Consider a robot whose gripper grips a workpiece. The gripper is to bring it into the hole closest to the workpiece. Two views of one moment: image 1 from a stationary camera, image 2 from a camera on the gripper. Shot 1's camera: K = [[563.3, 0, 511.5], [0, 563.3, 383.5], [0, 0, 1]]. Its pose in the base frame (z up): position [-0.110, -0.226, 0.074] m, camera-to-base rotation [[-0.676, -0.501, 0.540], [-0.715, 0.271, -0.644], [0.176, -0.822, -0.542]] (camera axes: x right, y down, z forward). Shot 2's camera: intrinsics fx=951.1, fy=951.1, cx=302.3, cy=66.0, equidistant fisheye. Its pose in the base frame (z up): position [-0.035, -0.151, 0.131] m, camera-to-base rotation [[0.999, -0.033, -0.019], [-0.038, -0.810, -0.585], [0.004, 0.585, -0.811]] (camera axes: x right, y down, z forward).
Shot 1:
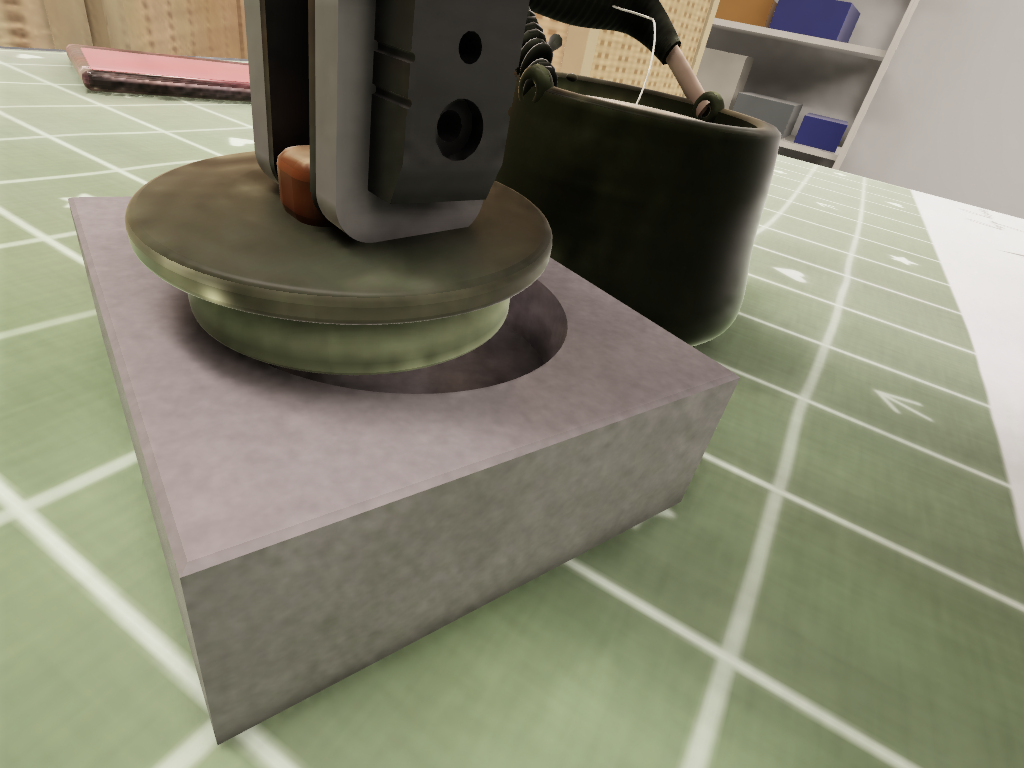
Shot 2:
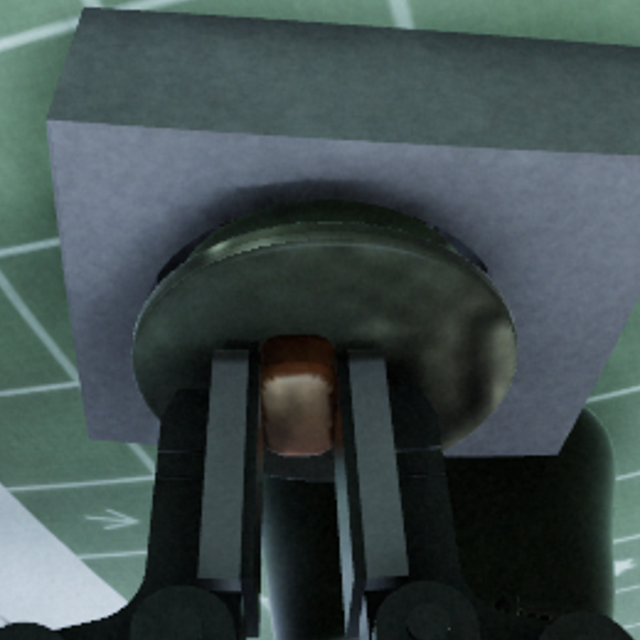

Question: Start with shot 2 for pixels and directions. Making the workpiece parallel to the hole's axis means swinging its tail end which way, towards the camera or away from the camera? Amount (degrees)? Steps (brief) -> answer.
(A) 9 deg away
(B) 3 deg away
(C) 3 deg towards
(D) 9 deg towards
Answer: Leading end at [323, 311]
20 mm back along its center line: [326, 409]
If it were straight, that would be at [326, 413]
The difference has a component of 4.3 px towards the camera
At about 3.64 px/mm, that's 4.3 / 3.64 = 1.2 mm
Its tail end leans asin(1.2 / 20) = 3° that way, so its leading end points away from the camera
Final answer: B

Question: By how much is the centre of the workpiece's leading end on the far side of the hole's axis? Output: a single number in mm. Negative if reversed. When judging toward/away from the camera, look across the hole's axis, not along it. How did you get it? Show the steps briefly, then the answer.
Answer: Shot 2: leading end at [323, 311], hole at [323, 330]
Shot 1: leading end at [360, 289], hole at [397, 292]
Let g be the gap along the axis, d the offset away from shot 2's camera, and s the offset to the right in shot 2
s ≈ 0.1 mm
In shot 2 it looks -3.1 mm out along the axis: 0.79 g + 0.62 d = -3.1
In shot 1 it looks -6.1 mm across the axis (right is positive): 0.82 d - 0.58 s = -6.1
Solving: g = 1.9 mm, d = -7.4 mm
Final answer: -7.4
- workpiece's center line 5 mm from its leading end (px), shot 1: [359, 261]
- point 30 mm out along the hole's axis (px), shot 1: [411, 104]
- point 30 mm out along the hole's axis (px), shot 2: [327, 484]
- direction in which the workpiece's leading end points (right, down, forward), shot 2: [0.00, -0.54, 0.84]
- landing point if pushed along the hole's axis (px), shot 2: [323, 303]
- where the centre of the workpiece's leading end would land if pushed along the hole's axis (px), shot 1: [359, 299]
